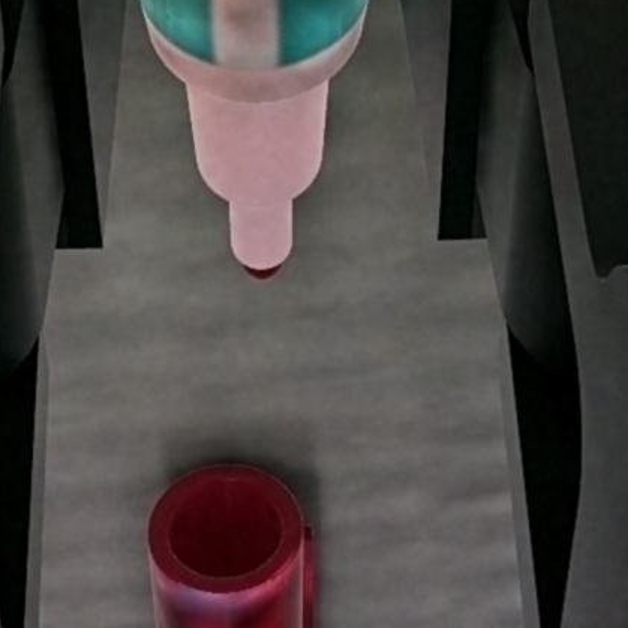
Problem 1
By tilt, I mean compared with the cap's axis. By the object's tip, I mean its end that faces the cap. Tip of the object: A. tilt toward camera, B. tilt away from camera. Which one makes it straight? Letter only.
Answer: A
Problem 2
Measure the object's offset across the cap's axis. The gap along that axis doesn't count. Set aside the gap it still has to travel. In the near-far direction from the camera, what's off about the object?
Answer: It's too near the camera.
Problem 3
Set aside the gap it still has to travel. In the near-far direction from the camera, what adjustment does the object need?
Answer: Move it farther from the camera.
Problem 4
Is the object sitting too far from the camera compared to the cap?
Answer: No
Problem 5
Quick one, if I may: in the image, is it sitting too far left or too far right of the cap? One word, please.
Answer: right
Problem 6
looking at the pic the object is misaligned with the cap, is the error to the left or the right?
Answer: to the right
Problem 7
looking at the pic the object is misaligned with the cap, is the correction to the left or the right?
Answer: to the left
